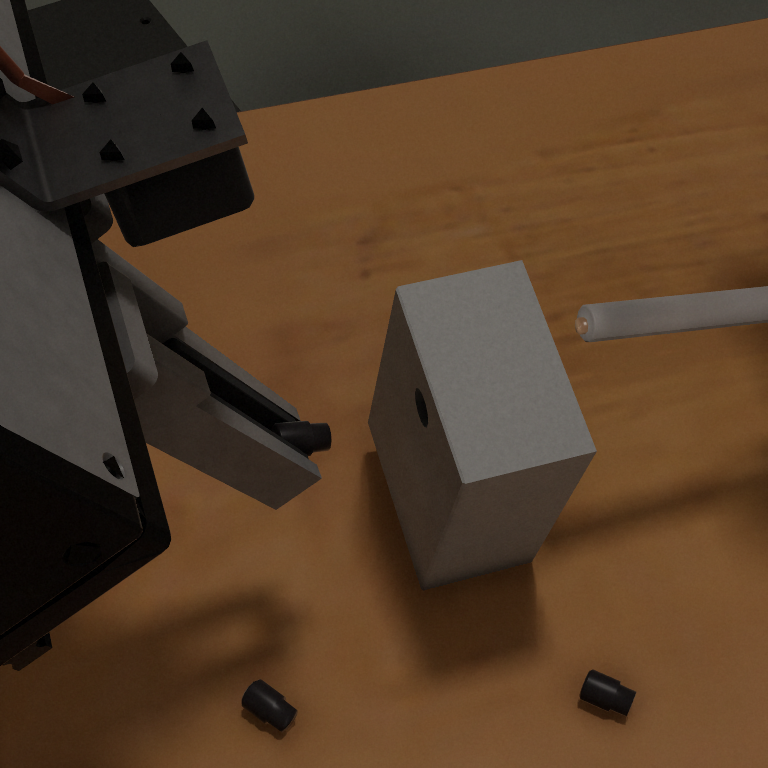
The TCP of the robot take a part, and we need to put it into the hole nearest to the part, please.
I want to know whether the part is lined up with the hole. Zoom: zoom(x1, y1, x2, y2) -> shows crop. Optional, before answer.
zoom(270, 340, 470, 540)
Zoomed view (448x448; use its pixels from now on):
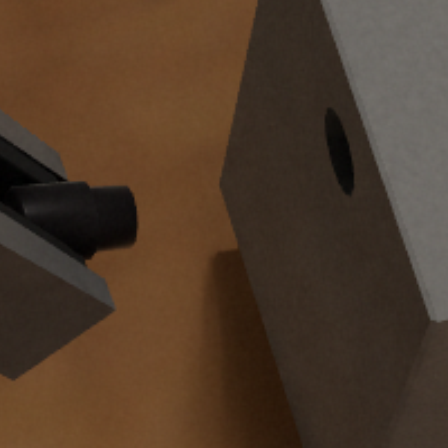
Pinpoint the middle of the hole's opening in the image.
(339, 151)
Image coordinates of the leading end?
(127, 216)
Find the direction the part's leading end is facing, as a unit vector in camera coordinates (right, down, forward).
[0.93, -0.07, 0.37]
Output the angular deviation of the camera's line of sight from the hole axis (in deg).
76 degrees
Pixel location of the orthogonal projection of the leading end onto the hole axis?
(125, 201)
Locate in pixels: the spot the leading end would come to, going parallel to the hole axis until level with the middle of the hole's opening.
(340, 166)
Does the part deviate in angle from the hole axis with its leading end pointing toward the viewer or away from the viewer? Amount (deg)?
Away, 10 degrees
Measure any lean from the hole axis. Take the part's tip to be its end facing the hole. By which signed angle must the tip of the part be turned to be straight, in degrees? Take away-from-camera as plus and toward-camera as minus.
-10°
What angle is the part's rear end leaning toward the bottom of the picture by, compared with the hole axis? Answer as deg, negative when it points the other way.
-8
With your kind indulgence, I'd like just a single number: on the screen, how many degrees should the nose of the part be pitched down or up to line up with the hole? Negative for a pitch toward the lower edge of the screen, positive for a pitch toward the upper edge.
+8°
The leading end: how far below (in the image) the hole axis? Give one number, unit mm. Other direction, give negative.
2
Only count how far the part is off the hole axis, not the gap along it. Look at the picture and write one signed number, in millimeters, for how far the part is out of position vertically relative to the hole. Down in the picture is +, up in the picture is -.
+2 mm
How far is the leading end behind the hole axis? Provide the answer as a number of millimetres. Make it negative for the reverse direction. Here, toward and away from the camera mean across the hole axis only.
1
